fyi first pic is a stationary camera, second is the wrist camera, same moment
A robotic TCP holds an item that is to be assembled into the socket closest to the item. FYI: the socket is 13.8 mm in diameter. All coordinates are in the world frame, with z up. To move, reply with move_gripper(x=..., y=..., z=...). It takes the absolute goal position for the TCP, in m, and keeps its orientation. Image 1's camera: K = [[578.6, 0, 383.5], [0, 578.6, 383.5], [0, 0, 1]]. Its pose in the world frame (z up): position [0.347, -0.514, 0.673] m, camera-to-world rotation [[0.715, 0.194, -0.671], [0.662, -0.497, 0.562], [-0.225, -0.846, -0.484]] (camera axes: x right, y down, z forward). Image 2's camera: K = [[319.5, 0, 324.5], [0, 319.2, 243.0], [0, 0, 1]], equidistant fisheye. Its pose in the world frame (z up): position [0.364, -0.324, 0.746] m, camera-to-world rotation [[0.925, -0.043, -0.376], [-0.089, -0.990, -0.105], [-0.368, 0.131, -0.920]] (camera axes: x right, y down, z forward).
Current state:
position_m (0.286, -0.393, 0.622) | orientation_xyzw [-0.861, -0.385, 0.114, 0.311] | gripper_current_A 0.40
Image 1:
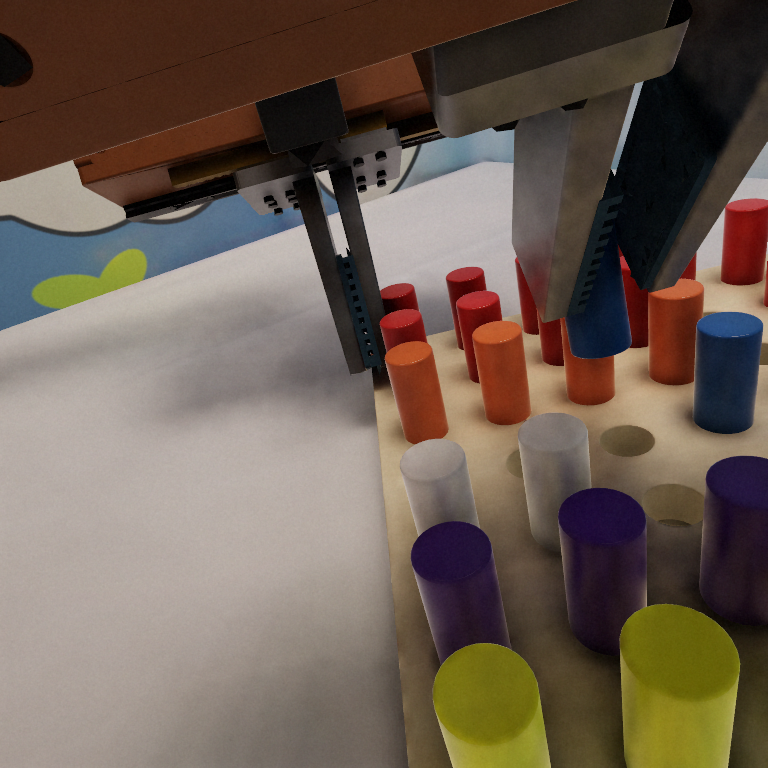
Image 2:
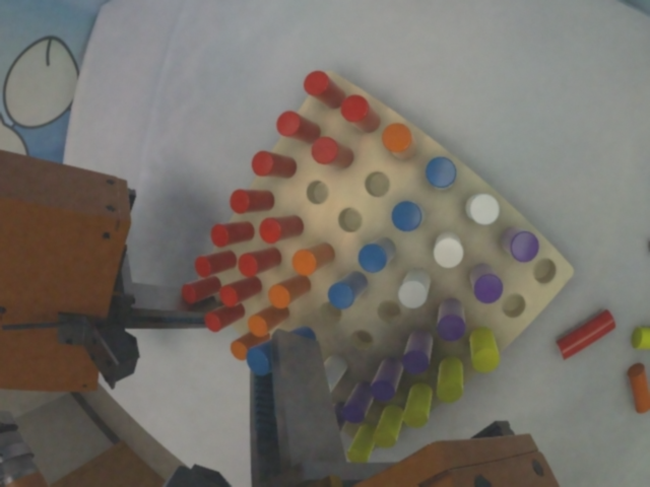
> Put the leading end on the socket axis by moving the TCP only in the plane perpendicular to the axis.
move_gripper(x=0.290, y=-0.388, z=0.622)
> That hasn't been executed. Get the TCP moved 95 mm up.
move_gripper(x=0.286, y=-0.393, z=0.717)
